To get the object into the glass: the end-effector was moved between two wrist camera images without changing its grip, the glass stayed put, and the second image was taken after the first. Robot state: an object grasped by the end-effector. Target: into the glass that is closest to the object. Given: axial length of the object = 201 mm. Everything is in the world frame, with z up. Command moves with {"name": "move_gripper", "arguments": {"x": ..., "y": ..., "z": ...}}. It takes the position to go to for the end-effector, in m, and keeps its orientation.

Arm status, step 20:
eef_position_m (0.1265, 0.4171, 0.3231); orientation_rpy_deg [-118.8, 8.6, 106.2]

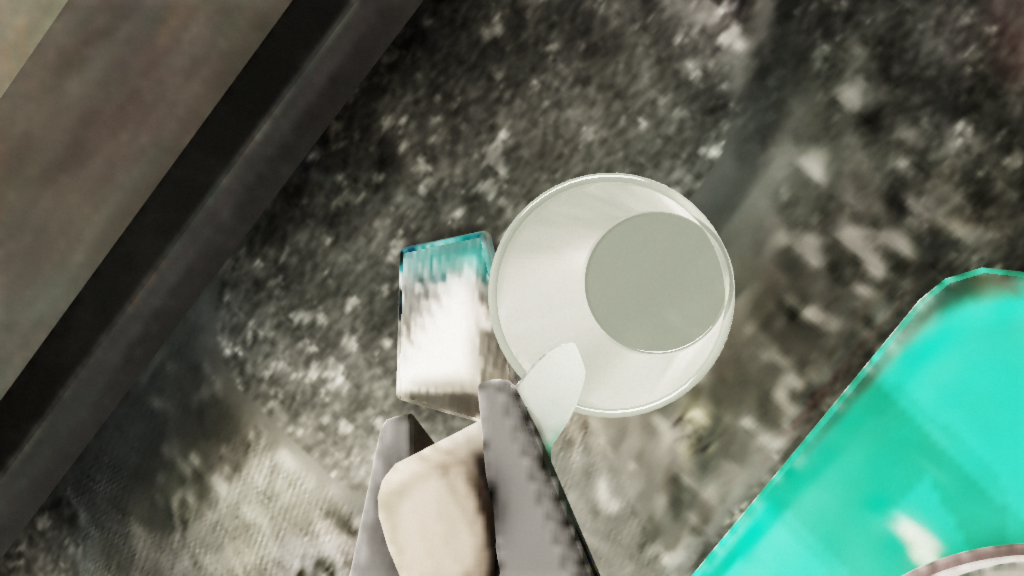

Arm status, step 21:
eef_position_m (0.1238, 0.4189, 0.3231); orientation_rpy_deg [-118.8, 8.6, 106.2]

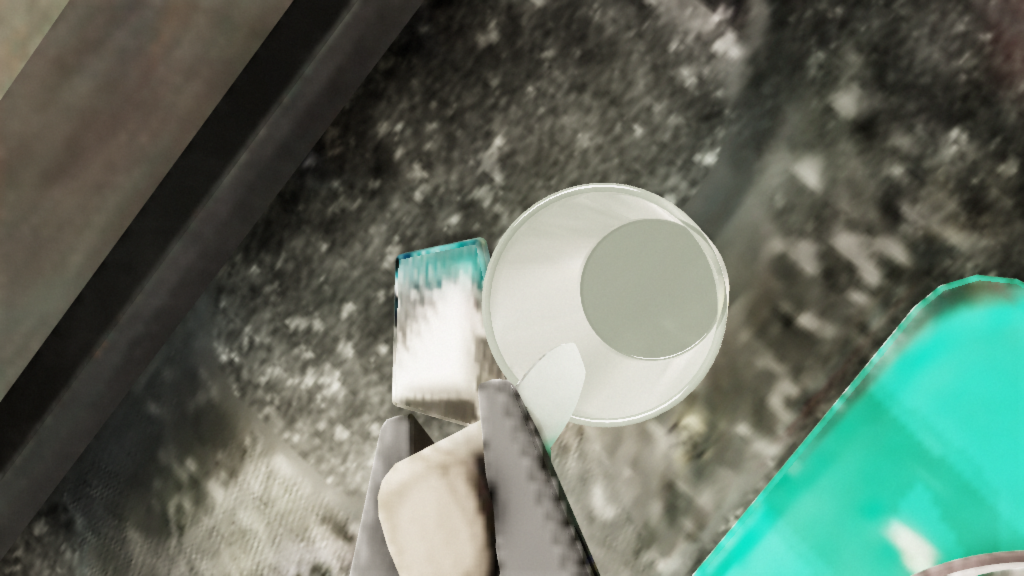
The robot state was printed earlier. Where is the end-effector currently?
(0.1238, 0.4189, 0.3231)
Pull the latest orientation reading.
[-118.8, 8.6, 106.2]
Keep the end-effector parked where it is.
{"name": "move_gripper", "arguments": {"x": 0.1238, "y": 0.4189, "z": 0.3231}}
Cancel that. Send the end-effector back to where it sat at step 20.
{"name": "move_gripper", "arguments": {"x": 0.1265, "y": 0.4171, "z": 0.3231}}
